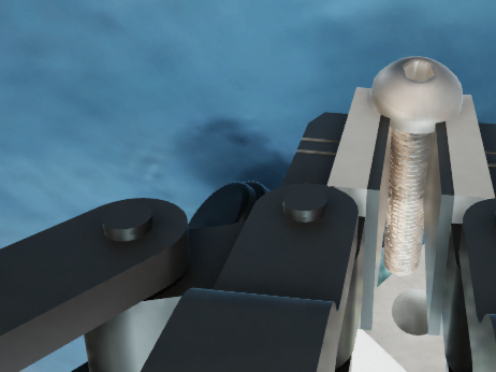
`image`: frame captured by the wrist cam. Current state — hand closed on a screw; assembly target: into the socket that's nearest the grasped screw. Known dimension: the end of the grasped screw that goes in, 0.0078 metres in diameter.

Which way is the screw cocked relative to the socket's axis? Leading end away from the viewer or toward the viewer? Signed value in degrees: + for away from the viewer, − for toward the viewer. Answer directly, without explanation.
0
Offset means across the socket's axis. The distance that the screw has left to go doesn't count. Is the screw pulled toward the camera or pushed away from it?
pulled
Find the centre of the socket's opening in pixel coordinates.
(416, 311)
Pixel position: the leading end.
(401, 262)
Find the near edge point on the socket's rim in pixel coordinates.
(413, 335)
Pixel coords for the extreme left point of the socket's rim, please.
(391, 307)
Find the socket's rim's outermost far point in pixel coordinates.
(419, 289)
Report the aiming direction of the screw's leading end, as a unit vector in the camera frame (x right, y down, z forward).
[-0.02, 0.73, 0.69]
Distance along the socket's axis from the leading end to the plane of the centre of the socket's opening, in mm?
24 mm
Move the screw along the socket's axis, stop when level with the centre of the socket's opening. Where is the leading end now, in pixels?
(395, 316)
